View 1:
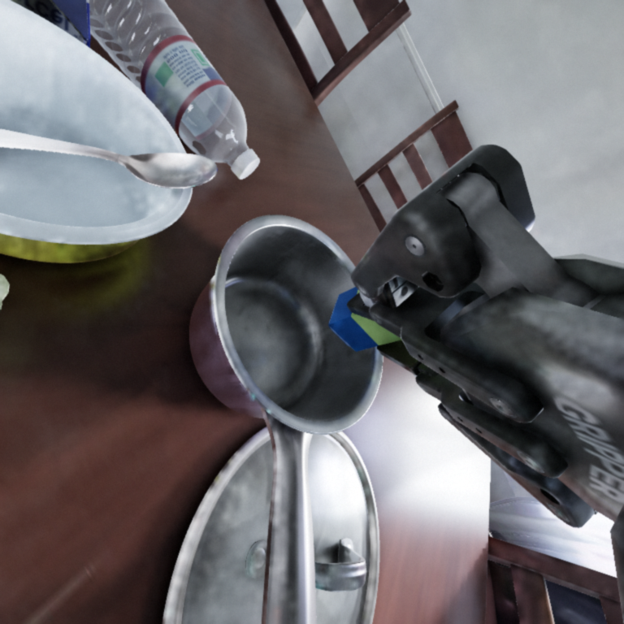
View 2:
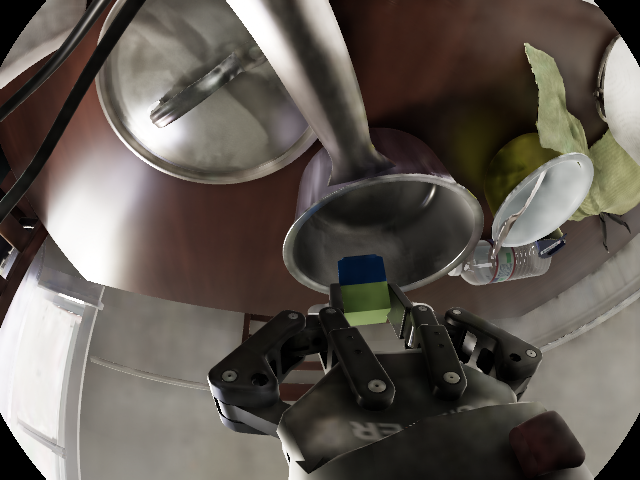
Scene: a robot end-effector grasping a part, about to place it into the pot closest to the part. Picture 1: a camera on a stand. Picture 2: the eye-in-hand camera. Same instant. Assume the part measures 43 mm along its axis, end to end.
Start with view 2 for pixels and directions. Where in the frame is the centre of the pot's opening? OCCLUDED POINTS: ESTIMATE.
[387, 253]
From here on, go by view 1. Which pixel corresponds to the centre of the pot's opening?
[319, 313]
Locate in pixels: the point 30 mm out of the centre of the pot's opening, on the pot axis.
[352, 298]
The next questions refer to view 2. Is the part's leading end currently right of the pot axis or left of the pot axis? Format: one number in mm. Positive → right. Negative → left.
-22.1
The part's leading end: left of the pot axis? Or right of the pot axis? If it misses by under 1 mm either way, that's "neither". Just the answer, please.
left
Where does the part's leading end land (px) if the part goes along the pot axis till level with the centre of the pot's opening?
[359, 261]
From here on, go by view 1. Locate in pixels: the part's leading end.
[342, 324]
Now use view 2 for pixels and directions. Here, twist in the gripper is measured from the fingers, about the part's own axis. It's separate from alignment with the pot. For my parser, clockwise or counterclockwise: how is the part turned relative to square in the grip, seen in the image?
counterclockwise
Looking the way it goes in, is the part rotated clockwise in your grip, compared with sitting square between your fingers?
No
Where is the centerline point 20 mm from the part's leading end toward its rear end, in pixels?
[362, 288]
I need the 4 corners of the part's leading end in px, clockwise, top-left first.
[340, 256], [378, 252], [376, 271], [342, 274]
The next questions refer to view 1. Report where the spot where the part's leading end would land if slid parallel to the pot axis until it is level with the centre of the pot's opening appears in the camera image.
[340, 325]
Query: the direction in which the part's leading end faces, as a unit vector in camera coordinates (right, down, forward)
[-0.69, 0.32, 0.65]
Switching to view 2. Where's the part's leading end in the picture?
[359, 264]
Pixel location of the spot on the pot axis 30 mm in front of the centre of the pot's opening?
[394, 290]
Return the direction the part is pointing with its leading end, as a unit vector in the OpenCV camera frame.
[-0.03, -0.81, 0.58]
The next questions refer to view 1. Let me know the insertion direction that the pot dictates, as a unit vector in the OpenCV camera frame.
[-0.68, 0.32, 0.66]
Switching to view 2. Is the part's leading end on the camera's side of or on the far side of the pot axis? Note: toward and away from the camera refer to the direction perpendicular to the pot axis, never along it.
far side
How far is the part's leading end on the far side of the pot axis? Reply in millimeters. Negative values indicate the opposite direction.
+3.8
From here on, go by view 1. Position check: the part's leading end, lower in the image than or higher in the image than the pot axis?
lower
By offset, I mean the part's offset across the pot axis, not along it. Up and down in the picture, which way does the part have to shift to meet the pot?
Up
